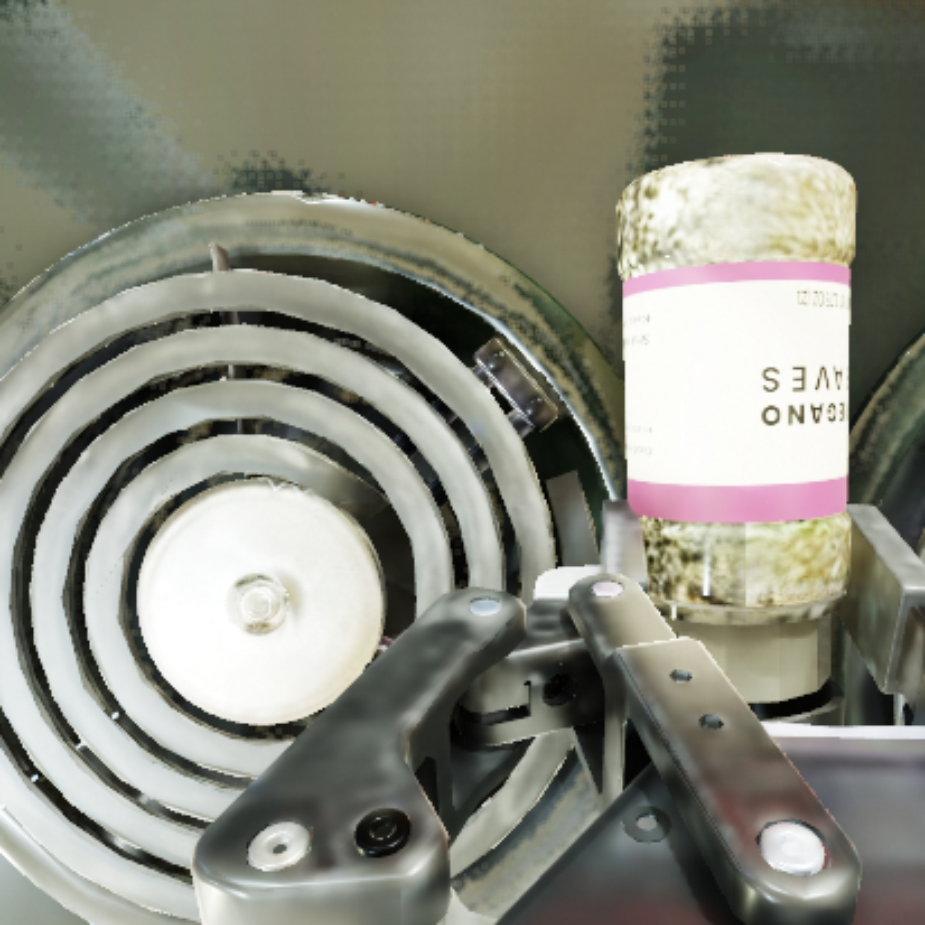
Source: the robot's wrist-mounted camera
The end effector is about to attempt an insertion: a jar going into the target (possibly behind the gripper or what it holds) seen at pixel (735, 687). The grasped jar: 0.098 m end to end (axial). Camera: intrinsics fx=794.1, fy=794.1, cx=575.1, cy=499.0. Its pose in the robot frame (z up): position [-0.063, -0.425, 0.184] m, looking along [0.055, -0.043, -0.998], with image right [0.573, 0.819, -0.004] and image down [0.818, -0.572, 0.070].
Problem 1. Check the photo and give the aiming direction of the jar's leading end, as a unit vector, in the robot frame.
[0.84, -0.55, -0.06]
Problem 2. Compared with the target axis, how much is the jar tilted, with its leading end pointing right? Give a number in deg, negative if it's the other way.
-1
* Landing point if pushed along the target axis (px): (736, 687)
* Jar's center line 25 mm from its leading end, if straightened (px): (732, 551)
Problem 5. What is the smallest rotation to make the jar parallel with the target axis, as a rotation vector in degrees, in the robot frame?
[-2, -3, 0]
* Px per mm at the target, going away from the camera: 1.4
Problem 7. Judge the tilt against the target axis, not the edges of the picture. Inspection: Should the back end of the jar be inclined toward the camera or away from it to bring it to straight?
The back end should be inclined 3° away from the camera.
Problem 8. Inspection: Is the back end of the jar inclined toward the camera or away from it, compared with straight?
The back end is inclined 3° toward the camera.
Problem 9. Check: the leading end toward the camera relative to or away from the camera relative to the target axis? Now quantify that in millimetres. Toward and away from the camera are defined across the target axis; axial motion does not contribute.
Toward, 0.1 mm
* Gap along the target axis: 4.0 mm
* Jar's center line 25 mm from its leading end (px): (735, 552)
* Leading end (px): (735, 669)
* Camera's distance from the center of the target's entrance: 17.6 cm
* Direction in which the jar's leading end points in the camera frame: [0.03, 0.99, 0.13]
